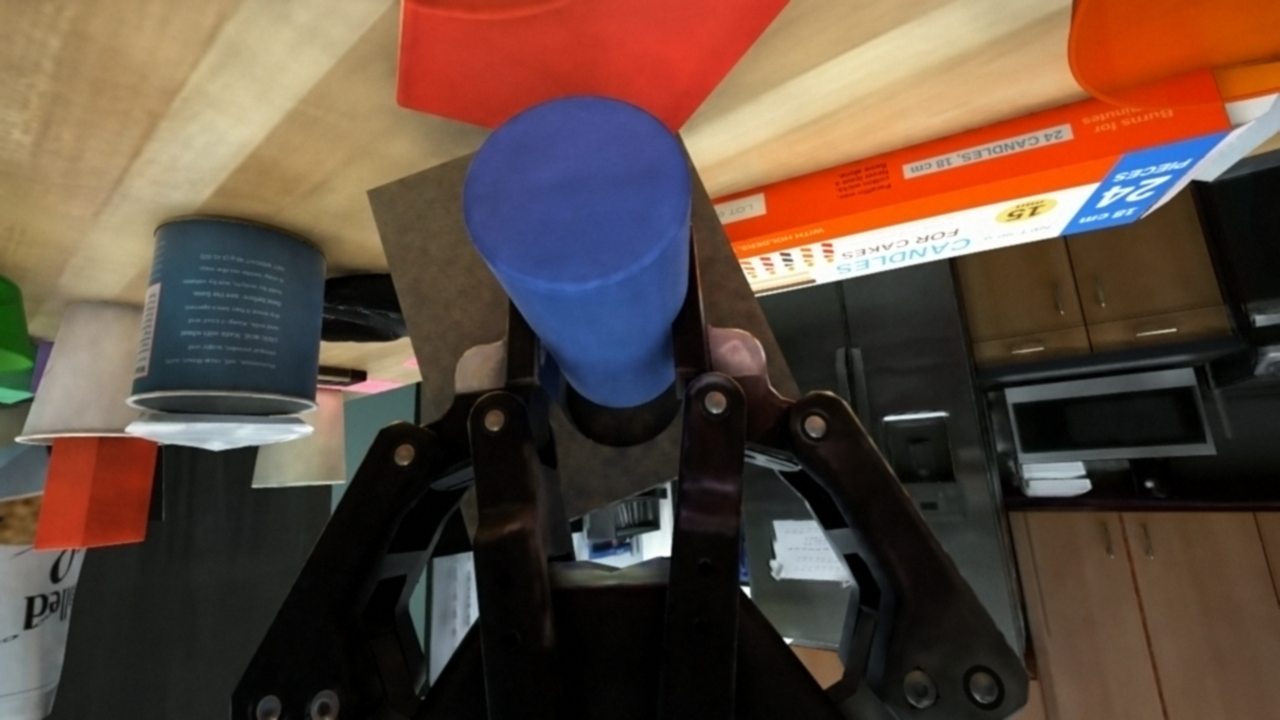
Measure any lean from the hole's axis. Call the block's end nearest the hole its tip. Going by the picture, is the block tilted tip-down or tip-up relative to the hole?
tip-down
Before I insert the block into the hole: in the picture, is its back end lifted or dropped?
Lifted
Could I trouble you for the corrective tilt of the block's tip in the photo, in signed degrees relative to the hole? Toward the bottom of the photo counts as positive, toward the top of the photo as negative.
-6°
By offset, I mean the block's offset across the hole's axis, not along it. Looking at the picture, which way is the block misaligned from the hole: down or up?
Up
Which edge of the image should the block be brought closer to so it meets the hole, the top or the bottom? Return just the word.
bottom
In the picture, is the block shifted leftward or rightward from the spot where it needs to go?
It's shifted rightward.
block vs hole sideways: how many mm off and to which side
1.0 mm, right
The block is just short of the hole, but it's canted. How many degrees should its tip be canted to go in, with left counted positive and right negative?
+2°
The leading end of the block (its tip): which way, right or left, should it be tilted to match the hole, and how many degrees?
Left, 2°
